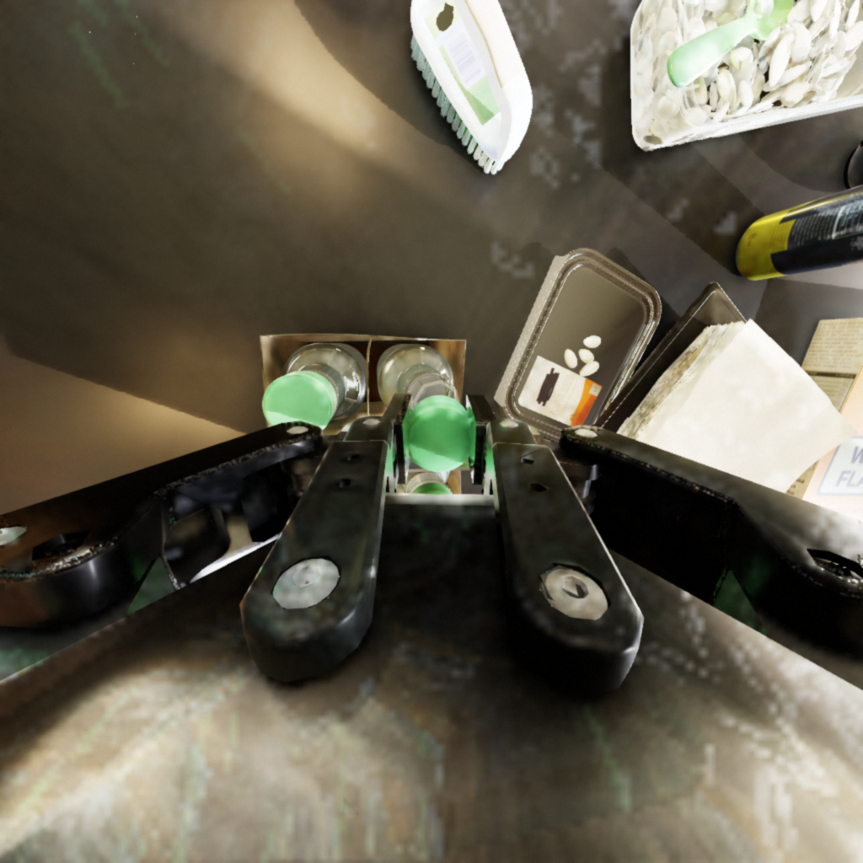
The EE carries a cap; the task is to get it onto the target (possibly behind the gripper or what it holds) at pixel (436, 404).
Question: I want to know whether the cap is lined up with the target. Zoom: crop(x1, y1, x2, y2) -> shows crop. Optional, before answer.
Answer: crop(390, 350, 530, 490)
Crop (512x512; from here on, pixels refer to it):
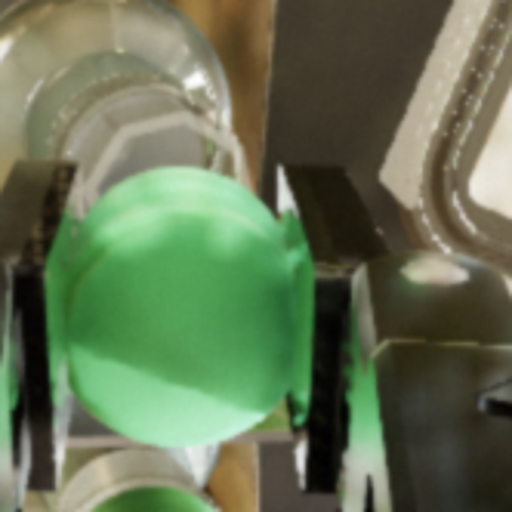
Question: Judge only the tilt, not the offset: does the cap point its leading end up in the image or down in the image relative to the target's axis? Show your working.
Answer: Leading end at x=178, y=274
10 mm back along its center line: x=179, y=306
If it were straight, that would be at x=197, y=298
The difference has a component of 7.6 px down in the image
At about 9.17 px/mm, that's 7.6 / 9.17 = 0.8 mm
Its rear end leans asin(0.8 / 10) = 5° that way, so its leading end points up in the image
So: Up
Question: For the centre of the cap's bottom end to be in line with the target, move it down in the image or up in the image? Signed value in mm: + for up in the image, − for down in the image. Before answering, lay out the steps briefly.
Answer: Leading end at x=178, y=274, target at x=171, y=198
Gap along the axis ≈ 5.2 mm
Pushed straight on, it lands at x=169, y=263
Its miss has a component of 64.2 px down in the image
Scale that way ≈ 8.39 px/mm
Offset = 64.2 / 8.39 = 7.7 mm
So: 7.7
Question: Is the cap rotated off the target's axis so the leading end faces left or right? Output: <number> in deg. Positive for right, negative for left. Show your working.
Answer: Leading end at x=178, y=274
10 mm back along its center line: x=179, y=306
If it were straight, that would be at x=197, y=298
The difference has a component of 17.8 px left
At about 9.37 px/mm, that's 17.8 / 9.37 = 1.9 mm
Its rear end leans asin(1.9 / 10) = 11° that way, so its leading end points right
So: 11
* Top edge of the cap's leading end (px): x=179, y=165
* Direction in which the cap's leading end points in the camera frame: [0.01, -0.36, 0.93]
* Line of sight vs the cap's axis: 20°
